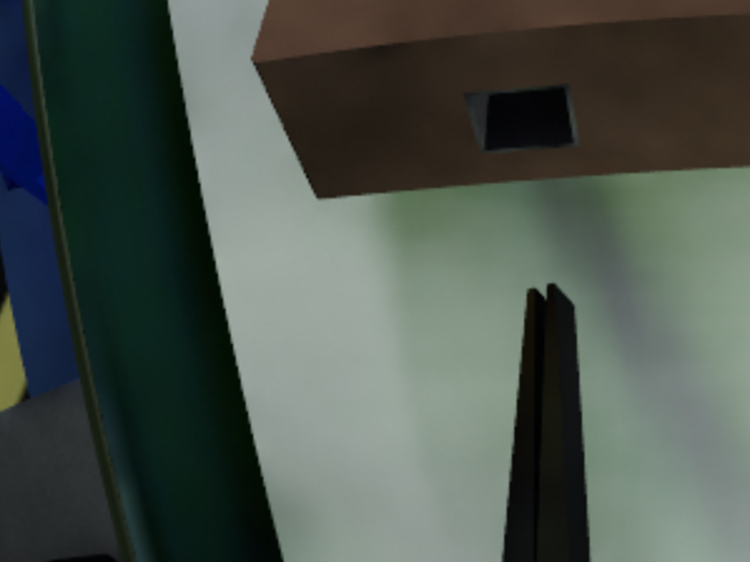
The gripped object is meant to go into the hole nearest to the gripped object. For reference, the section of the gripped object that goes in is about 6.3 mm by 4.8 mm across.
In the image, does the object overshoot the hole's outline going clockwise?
No.
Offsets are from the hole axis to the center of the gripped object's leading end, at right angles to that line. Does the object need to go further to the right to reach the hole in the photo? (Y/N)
N
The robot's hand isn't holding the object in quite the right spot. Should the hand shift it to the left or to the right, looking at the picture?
It should shift it to the left.
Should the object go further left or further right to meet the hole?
left
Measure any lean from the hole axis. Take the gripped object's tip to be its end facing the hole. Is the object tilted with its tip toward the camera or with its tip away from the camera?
It's tilted 5° with its tip toward the camera.
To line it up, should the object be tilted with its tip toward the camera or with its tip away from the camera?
Tilt it 5° with its tip away from the camera.
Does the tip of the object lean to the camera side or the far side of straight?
It leans to the camera side, by 5°.
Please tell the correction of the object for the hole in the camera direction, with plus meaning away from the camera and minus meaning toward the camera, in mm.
+4 mm
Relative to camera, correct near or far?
Far
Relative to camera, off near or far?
Near
